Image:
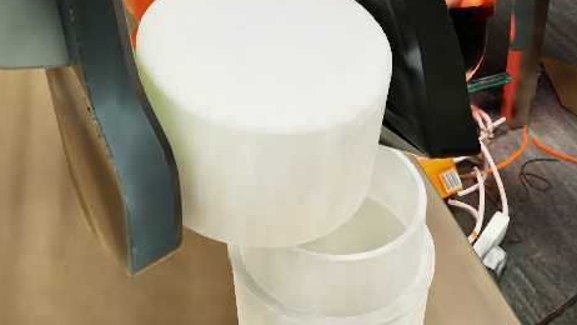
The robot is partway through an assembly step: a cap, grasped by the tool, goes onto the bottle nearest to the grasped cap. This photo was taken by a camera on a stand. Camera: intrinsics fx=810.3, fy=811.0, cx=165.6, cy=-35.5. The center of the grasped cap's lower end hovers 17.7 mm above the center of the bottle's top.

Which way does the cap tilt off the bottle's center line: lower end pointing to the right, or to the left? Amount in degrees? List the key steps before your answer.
Lower end at [251, 148]
20 mm back along its center line: [262, 34]
If it were straight, that would be at [244, 26]
The difference has a component of 18.4 px to the right
At about 7.97 px/mm, that's 18.4 / 7.97 = 2.3 mm
Its back end leans asin(2.3 / 20) = 7° that way, so its lower end points to the left
Answer: left, 7°

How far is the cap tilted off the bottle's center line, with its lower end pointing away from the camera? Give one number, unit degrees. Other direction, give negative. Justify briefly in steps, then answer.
Lower end at [251, 148]
20 mm back along its center line: [262, 34]
If it were straight, that would be at [244, 26]
The difference has a component of 6.6 px nearer to the camera
At about 4.38 px/mm, that's 6.6 / 4.38 = 1.5 mm
Its back end leans asin(1.5 / 20) = 4° that way, so its lower end points further from the camera
Answer: +4

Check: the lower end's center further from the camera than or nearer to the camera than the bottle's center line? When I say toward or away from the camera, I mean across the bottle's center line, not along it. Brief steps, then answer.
Lower end at [251, 148], bottle at [329, 185]
Gap along the axis ≈ 17.7 mm
Pushed straight on, it lands at [256, 239]
Its miss has a component of 55.8 px nearer to the camera
Scale that way ≈ 4.84 px/mm
Offset = 55.8 / 4.84 = 11.5 mm
Answer: nearer

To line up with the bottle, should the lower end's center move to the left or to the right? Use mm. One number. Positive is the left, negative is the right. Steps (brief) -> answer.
Lower end at [251, 148], bottle at [329, 185]
Gap along the axis ≈ 17.7 mm
Pushed straight on, it lands at [256, 239]
Its miss has a component of 75.0 px to the left
Scale that way ≈ 6.57 px/mm
Offset = 75.0 / 6.57 = 11.4 mm
Answer: -11.4

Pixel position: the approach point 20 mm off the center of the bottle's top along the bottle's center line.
[330, 84]

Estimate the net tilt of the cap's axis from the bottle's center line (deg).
8°
